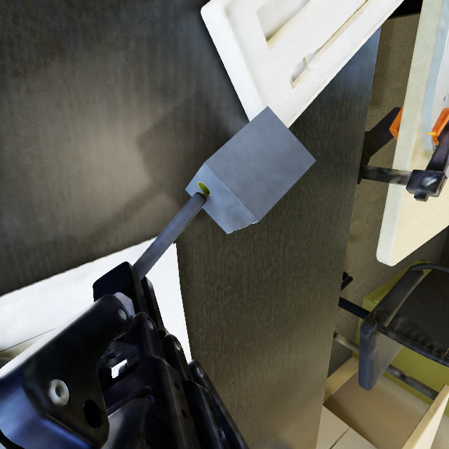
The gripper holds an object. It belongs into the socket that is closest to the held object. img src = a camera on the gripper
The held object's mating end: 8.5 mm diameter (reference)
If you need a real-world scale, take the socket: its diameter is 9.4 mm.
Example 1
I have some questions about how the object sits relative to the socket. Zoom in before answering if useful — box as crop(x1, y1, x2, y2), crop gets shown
crop(130, 150, 230, 250)
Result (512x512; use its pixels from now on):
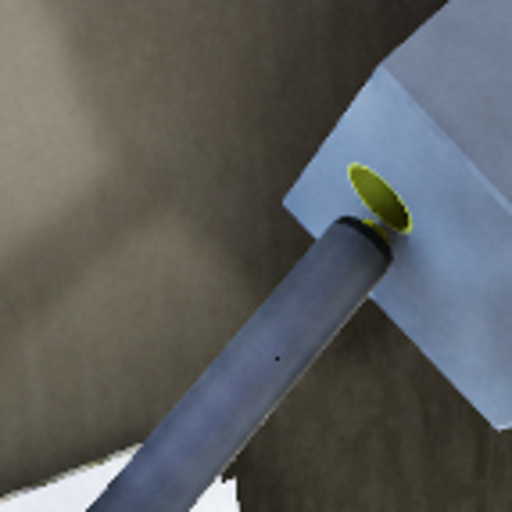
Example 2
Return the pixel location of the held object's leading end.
(376, 227)
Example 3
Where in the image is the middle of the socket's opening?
(379, 198)
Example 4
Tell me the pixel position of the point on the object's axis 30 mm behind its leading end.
(214, 420)
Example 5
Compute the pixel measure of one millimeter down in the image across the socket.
8.8
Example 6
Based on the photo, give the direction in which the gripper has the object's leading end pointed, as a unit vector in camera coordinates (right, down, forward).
[0.56, -0.73, 0.39]
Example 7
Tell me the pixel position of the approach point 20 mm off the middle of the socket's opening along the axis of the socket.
(255, 315)
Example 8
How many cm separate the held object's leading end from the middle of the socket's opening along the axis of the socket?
0.18 cm
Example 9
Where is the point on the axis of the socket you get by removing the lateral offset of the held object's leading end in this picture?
(369, 208)
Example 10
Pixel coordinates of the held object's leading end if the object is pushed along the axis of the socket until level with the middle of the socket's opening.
(387, 217)
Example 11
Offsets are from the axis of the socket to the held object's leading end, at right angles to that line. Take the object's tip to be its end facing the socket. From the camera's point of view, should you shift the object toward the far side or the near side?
The near side
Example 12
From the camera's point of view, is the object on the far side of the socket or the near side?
The far side
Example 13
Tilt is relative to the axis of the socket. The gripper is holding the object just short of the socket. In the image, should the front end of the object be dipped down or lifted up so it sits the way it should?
down
